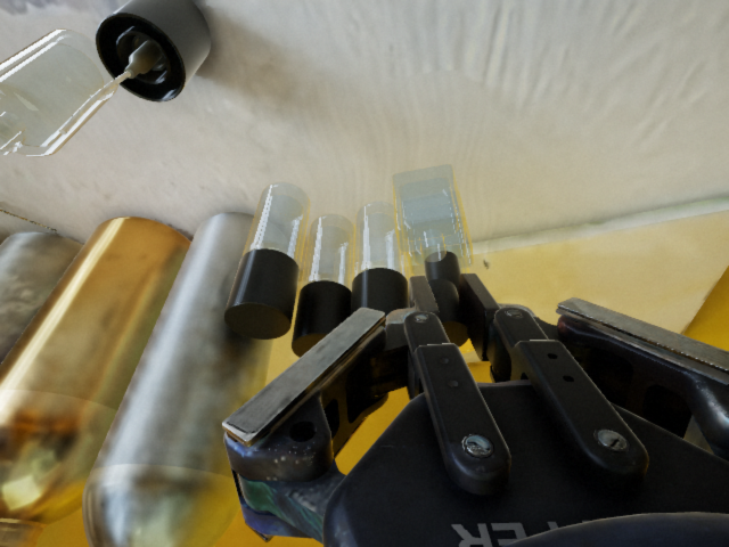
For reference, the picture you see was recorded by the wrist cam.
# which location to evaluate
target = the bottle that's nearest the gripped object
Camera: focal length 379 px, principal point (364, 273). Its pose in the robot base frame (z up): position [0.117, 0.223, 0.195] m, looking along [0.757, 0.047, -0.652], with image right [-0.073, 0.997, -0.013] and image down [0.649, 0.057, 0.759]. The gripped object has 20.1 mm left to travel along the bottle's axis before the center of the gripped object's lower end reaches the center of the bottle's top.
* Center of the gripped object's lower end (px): (436, 294)
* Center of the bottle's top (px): (433, 253)
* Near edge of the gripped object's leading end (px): (434, 279)
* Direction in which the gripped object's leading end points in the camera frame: [-0.02, -0.62, 0.78]
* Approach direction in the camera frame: [0.01, -0.76, 0.65]
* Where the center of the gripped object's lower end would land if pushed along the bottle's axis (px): (432, 263)
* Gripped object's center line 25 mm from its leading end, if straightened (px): (442, 339)
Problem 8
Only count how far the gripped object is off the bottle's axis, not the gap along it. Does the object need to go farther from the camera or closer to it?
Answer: Closer to the camera, by 7.0 mm.
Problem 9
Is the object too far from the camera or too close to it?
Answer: Too far from the camera, by 7.0 mm.
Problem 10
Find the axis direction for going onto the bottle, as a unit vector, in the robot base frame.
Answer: [0.00, 0.00, -1.00]
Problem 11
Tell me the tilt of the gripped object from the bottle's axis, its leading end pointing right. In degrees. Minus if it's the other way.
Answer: -4
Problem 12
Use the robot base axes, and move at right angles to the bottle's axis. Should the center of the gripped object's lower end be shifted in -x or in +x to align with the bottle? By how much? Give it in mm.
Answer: -x, 7.1 mm
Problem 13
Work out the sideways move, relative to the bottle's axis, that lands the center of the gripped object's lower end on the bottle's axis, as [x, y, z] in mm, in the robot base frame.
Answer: [-7.1, -0.8, 0.0]
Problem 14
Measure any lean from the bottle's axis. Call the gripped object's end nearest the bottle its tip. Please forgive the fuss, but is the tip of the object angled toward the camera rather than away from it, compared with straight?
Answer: No
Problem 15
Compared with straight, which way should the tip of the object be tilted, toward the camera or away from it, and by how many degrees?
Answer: Toward the camera, 10°
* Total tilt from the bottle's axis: 11°
